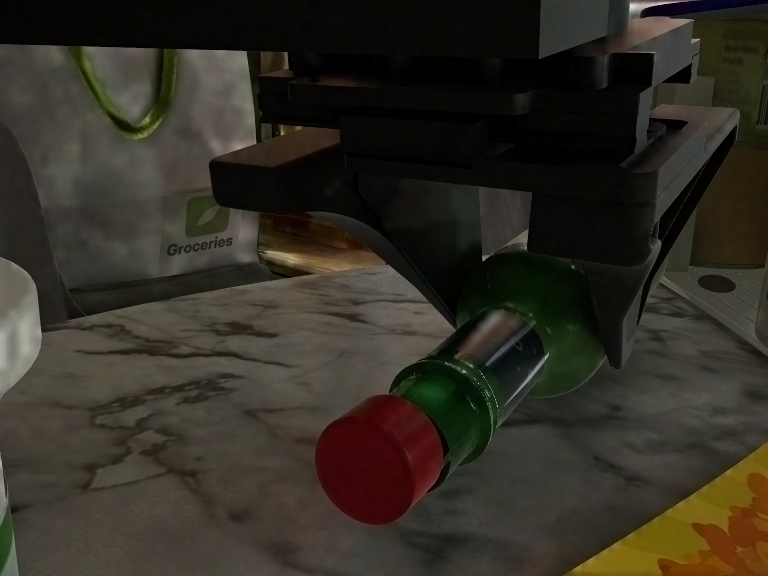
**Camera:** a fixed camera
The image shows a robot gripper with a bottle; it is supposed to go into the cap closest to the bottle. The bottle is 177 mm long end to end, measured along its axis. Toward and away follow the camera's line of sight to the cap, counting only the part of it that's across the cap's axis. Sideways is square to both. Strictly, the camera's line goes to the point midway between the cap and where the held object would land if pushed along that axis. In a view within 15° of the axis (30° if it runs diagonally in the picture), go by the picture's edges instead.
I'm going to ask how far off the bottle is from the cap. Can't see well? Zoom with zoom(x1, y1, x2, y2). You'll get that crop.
zoom(250, 276, 550, 576)
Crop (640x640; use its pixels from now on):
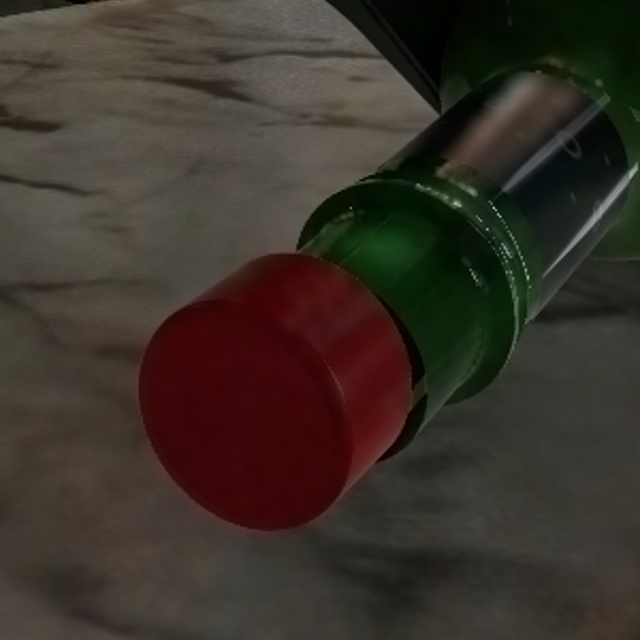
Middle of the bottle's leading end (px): (328, 367)
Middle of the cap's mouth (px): (306, 362)
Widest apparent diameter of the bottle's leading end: 219 px
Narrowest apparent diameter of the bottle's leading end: 165 px
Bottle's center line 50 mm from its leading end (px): (512, 186)
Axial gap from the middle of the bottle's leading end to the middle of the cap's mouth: 4 mm
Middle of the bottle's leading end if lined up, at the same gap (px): (324, 347)
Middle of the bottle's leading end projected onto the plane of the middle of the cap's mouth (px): (311, 382)
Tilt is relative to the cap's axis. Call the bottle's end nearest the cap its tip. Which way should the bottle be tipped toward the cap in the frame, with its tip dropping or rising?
rising
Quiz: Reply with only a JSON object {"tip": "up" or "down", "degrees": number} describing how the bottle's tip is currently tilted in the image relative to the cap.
{"tip": "down", "degrees": 2}
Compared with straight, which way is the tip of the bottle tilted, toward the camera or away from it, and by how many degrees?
Away from the camera, 4°
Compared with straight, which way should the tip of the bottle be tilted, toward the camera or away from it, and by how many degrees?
Toward the camera, 4°
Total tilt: 4°
